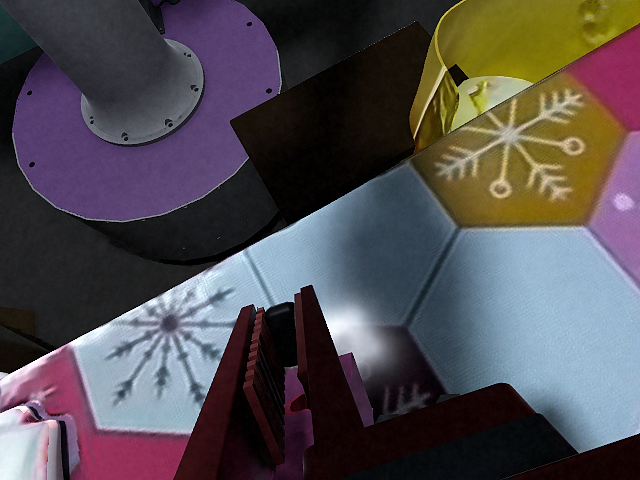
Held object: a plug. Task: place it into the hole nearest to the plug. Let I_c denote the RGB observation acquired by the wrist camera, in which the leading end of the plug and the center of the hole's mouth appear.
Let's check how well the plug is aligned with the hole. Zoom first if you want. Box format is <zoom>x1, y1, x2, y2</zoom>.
<zoom>210, 280, 400, 470</zoom>
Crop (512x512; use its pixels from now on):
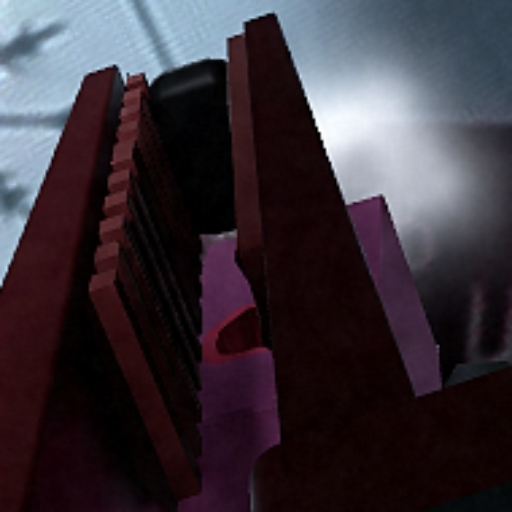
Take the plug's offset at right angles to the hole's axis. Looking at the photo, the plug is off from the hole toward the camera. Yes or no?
Yes
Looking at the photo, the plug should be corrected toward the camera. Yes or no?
No
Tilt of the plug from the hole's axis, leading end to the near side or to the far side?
far side
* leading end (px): (241, 224)
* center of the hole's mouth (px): (274, 321)
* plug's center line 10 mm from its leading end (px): (212, 146)
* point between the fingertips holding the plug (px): (211, 132)
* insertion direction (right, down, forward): [0.33, 0.94, 0.08]
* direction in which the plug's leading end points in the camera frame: [0.31, 0.93, 0.20]
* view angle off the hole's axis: 66°
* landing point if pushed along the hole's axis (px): (281, 335)
